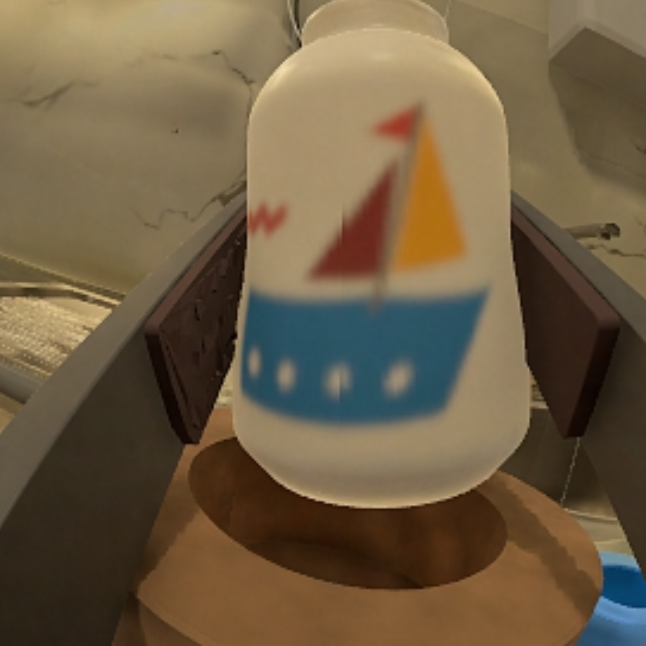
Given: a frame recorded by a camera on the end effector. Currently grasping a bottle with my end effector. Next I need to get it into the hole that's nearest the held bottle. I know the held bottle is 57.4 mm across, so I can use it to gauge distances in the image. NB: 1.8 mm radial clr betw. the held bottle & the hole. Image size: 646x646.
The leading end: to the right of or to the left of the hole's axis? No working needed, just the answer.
right
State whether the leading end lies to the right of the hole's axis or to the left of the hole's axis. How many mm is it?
right, 4.9 mm
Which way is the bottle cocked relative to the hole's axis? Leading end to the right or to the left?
right
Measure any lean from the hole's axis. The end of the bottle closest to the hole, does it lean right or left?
It leans right.
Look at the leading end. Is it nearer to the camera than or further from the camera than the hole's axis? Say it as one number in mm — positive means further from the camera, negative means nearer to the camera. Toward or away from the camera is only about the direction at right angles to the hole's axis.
6.2
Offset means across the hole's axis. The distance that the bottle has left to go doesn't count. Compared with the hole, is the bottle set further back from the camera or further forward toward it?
Further back
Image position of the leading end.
(383, 467)
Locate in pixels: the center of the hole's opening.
(351, 492)
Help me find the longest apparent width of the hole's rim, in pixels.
324 px
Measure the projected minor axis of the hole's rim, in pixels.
141 px
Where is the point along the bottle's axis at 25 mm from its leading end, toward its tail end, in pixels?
(381, 346)
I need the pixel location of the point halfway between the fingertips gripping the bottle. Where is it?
(377, 234)
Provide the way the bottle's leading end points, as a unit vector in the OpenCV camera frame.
[0.02, 0.99, -0.11]
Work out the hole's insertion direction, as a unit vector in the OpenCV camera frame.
[-0.22, 0.97, -0.10]
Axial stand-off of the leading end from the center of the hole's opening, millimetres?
4.4 mm
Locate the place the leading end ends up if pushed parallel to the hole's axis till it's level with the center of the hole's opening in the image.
(378, 486)
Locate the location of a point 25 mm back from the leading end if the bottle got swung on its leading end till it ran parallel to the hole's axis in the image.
(411, 349)
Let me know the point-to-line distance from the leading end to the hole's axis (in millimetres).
7.9 mm
